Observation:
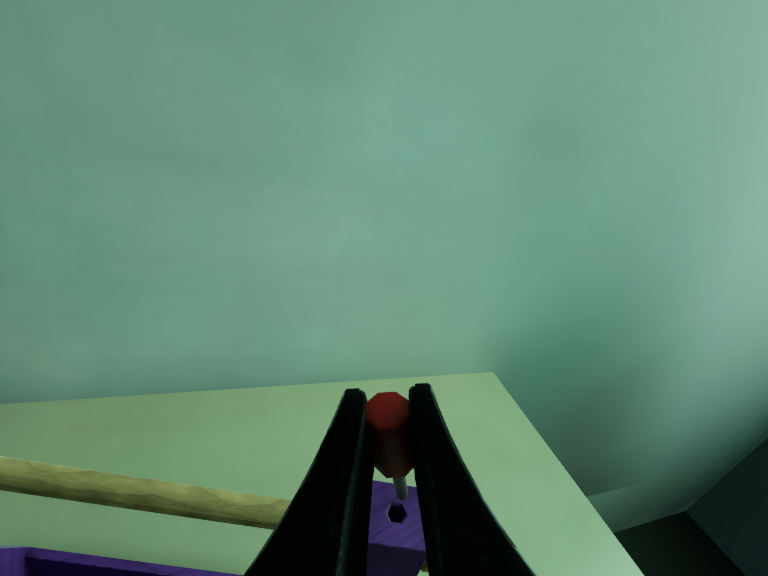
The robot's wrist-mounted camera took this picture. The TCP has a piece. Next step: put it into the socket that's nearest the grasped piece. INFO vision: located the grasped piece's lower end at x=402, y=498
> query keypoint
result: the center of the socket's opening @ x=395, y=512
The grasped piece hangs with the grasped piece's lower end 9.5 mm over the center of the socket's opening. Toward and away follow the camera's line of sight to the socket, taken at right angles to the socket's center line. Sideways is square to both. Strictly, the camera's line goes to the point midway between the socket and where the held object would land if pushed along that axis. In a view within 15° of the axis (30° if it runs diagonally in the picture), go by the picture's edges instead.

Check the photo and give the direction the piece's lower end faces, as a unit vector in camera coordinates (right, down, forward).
[0.12, 0.83, 0.55]
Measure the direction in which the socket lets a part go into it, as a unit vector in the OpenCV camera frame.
[-0.22, 0.85, 0.49]
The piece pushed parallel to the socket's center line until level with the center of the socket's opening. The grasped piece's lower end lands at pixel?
x=396, y=513
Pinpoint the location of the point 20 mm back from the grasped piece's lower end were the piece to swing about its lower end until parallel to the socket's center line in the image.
x=418, y=462
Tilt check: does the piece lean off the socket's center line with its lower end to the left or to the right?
right
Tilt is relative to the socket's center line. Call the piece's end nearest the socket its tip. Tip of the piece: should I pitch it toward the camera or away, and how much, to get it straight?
Toward, 12°
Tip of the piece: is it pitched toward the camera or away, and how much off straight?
Away, 12°
